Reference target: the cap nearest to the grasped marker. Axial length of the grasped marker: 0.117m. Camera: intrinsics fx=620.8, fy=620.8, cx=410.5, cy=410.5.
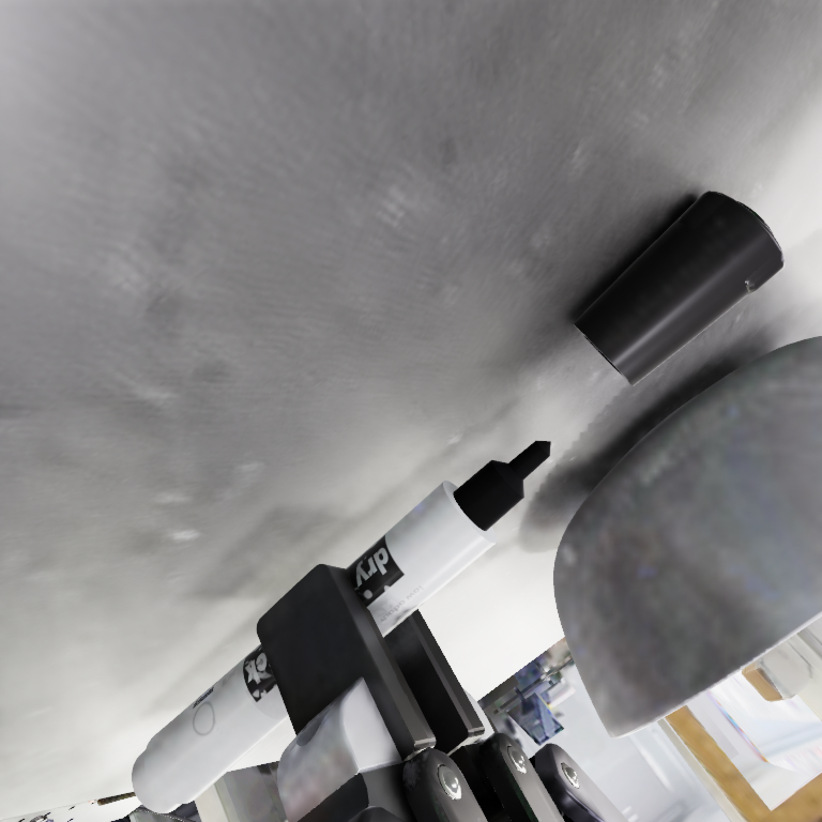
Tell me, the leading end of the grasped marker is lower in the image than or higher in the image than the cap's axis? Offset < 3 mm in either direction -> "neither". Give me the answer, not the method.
Lower

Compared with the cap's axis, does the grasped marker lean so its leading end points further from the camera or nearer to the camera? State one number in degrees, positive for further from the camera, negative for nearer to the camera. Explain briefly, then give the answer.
Leading end at [550, 441]
50 mm back along its center line: [367, 600]
If it were straight, that would be at [372, 596]
The difference has a component of 7.4 px nearer to the camera
At about 2.34 px/mm, that's 7.4 / 2.34 = 3.2 mm
Its rear end leans asin(3.2 / 50) = 4° that way, so its leading end points further from the camera
Answer: 4

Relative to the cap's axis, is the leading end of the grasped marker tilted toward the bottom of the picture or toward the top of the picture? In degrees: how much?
0°

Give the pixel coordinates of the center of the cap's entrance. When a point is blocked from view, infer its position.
[602, 354]

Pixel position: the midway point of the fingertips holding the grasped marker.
[328, 599]

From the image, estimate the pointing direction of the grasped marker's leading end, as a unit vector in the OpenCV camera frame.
[0.72, -0.67, -0.19]

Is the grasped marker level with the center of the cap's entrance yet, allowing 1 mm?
No

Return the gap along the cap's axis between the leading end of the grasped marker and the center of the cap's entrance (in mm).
18.0

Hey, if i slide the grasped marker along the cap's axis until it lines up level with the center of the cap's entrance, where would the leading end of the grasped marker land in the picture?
[624, 377]
